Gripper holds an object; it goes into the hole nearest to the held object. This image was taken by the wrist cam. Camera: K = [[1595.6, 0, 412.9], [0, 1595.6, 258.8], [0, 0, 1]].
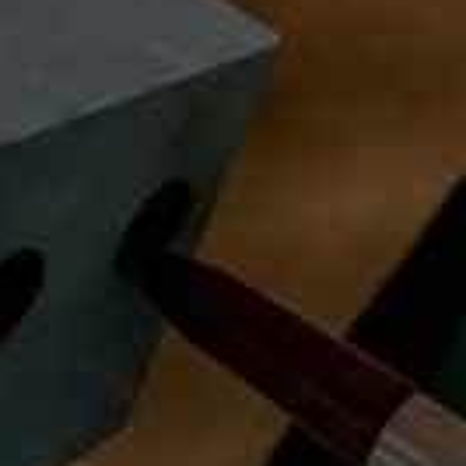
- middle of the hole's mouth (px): (153, 228)
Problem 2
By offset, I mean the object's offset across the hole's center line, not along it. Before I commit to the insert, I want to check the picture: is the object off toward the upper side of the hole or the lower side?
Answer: It's off toward the lower side in the picture.
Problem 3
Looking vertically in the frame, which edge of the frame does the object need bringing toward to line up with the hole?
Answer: The top edge
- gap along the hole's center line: 0.8 mm
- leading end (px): (138, 259)
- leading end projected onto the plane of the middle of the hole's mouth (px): (132, 255)
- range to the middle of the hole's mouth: 17.6 cm
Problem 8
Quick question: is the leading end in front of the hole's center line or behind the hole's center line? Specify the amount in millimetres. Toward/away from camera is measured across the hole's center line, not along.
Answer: 0.3 mm in front
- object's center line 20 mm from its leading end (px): (284, 357)
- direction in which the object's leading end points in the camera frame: [-0.81, -0.52, 0.27]
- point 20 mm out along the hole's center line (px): (299, 328)
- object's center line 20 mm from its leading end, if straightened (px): (285, 360)
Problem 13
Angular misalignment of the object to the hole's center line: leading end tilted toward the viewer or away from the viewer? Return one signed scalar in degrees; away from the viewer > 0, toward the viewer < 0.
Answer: 3
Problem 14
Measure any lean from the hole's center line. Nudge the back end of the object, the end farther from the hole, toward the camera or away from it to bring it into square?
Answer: Away from it
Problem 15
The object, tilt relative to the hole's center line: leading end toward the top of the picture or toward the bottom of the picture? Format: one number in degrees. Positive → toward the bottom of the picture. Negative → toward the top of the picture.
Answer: 1
